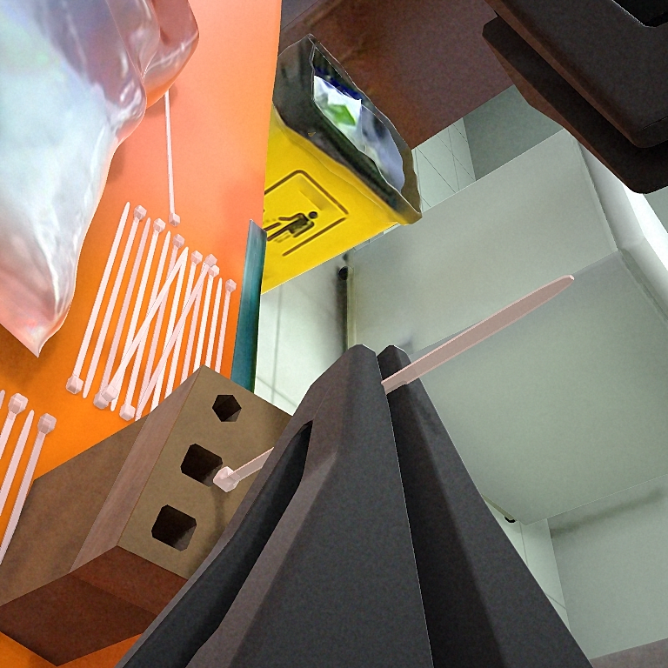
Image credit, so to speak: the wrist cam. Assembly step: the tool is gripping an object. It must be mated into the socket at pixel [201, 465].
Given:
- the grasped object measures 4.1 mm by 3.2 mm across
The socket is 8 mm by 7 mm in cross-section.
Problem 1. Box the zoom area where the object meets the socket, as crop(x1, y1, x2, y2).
crop(160, 420, 280, 540)
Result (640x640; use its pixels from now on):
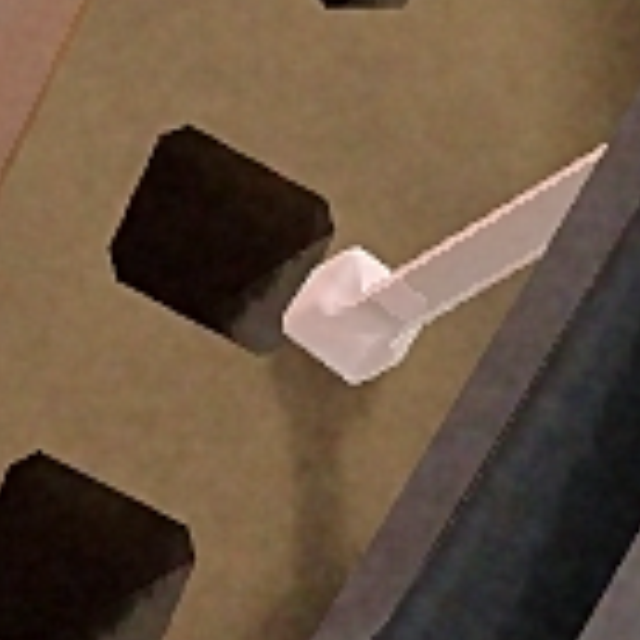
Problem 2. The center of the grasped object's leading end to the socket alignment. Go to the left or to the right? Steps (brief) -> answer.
Leading end at (333, 329), socket at (223, 239)
Gap along the axis ≈ 1.0 mm
Pushed straight in, it lands at (323, 335)
Its miss has a component of 106.3 px to the right
Scale that way ≈ 24.29 px/mm
Offset = 106.3 / 24.29 = 4.4 mm
Answer: Left
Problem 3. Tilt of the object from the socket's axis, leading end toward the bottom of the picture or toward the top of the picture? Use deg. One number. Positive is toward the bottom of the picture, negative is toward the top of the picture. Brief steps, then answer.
Leading end at (333, 329)
20 mm back along its center line: (557, 194)
If it were straight, that would be at (562, 193)
The difference has a component of 1.3 px toward the bottom of the picture
At about 27.6 px/mm, that's 1.3 / 27.6 = 0.0 mm
Its back end leans asin(0.0 / 20) = 0° that way
Answer: 0
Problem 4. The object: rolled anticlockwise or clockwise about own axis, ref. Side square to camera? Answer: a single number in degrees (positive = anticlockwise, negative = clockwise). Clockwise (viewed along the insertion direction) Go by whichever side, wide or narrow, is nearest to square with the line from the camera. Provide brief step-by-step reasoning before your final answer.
Across its leading end, its midline runs from (291, 297) to (374, 360)
Square to the camera, that would run from (306, 283) to (359, 375)
So it's rolled about 25° anticlockwise
Answer: 25
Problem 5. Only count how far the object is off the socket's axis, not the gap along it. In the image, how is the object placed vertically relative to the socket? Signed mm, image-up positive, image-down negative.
-3.2 mm
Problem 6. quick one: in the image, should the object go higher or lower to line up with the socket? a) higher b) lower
a
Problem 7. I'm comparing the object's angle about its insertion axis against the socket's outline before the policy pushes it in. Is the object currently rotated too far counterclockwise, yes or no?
No.
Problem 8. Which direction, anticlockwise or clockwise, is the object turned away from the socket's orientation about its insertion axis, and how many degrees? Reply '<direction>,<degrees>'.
clockwise,10
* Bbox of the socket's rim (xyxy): [98, 113, 344, 366]
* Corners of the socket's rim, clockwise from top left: (169, 113), (344, 209), (278, 366), (98, 270)
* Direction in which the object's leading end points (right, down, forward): [-0.50, 0.38, 0.78]
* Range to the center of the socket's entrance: 16.7 cm
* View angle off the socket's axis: 27°
